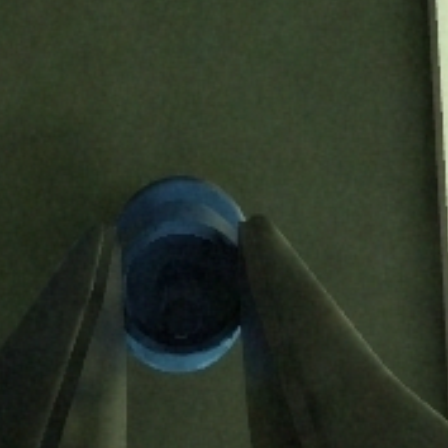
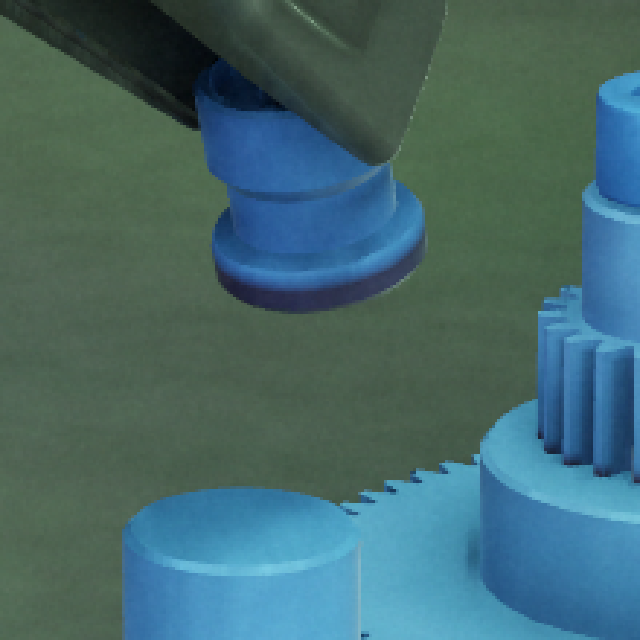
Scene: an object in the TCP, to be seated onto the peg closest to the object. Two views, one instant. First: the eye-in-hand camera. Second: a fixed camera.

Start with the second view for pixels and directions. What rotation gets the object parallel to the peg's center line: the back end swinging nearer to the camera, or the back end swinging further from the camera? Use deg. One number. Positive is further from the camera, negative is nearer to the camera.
10
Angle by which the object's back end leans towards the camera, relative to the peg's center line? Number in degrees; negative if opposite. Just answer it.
10
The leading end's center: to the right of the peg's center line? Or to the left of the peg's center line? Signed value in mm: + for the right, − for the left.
5
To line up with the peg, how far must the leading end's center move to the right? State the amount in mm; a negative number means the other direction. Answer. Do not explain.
-5
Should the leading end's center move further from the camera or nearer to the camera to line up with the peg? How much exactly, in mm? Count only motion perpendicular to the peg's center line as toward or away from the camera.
nearer, 7 mm
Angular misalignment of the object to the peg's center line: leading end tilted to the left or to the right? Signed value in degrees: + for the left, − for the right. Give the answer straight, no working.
-8
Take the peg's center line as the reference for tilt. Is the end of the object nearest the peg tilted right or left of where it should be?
right
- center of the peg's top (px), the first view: [179, 303]
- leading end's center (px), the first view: [180, 240]
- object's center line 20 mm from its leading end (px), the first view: [181, 310]
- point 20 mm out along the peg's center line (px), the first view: [181, 330]
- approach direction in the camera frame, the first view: [-0.04, 0.11, 0.99]
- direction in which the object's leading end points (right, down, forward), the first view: [-0.03, -0.12, 0.99]
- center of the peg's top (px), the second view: [242, 526]
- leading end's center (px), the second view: [322, 262]
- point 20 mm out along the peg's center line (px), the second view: [241, 244]
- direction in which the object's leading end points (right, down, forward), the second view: [0.18, 0.87, 0.46]
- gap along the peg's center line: 16 mm
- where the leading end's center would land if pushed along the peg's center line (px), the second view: [322, 490]
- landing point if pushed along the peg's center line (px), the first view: [179, 229]
